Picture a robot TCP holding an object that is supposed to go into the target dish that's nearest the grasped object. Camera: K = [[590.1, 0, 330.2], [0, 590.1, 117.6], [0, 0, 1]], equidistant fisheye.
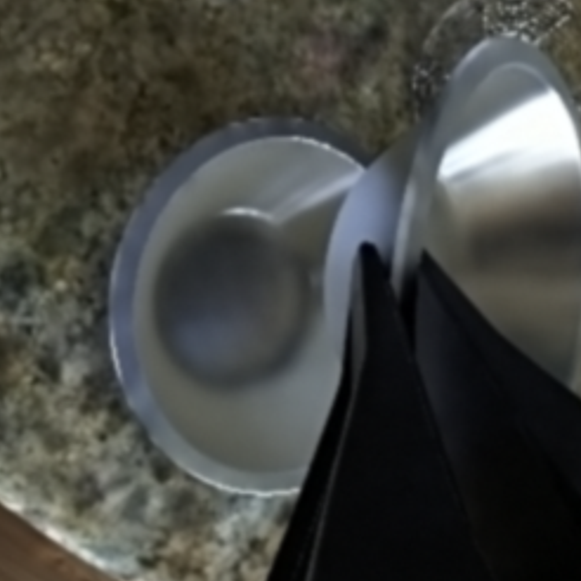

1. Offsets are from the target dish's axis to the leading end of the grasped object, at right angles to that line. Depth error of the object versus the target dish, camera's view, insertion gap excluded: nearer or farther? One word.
farther

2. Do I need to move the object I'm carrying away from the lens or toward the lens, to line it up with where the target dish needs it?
I need to move it toward the lens.

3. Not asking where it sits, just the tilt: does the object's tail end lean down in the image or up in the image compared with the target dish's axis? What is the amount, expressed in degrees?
Down, 4°

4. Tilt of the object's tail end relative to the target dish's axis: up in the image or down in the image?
Down

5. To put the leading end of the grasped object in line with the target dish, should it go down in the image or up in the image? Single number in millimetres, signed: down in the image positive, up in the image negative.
15

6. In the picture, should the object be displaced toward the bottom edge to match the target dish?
Yes

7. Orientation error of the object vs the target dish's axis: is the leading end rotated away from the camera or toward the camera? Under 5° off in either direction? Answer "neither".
Toward

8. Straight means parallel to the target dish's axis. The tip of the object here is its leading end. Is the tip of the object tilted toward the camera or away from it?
toward
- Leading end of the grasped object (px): (396,272)
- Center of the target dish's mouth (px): (300,309)
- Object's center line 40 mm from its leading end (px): (507,282)
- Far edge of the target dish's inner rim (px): (419,314)
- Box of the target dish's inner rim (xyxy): [134, 136, 419, 476]
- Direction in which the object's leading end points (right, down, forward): [-0.76, 0.07, 0.65]
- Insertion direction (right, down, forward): [-0.63, 0.18, 0.76]
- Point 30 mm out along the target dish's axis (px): (356,316)
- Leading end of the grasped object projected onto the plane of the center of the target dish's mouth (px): (329,270)
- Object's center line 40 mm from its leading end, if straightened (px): (495,272)
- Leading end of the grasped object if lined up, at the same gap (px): (366,317)
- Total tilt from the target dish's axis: 11°
